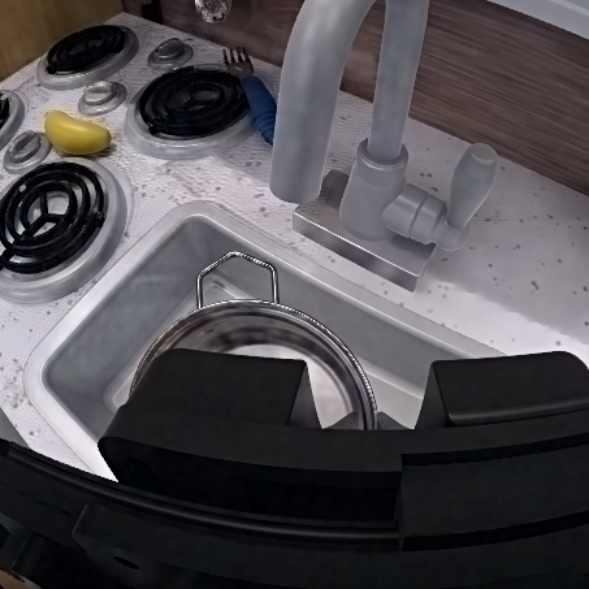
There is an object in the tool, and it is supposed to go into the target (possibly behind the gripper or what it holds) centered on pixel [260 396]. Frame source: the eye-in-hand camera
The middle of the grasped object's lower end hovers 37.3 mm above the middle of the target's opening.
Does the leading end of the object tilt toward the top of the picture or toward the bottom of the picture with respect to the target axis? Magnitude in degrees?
11.8 deg up
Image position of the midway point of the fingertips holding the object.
(366, 420)
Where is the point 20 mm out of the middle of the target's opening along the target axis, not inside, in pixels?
(255, 386)
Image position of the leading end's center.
(262, 423)
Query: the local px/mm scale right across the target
1.9
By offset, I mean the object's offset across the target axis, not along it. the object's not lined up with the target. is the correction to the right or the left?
to the left
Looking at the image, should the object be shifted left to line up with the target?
Yes
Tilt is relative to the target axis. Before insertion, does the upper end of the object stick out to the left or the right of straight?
left
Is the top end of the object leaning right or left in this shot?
Left.
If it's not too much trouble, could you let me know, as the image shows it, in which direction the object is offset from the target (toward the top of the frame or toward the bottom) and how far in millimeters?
Toward the bottom of the frame, 22 mm
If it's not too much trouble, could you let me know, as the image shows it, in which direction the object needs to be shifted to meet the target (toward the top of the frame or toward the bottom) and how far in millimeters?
Toward the top of the frame, 22 mm
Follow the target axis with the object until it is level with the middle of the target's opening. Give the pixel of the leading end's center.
(271, 436)
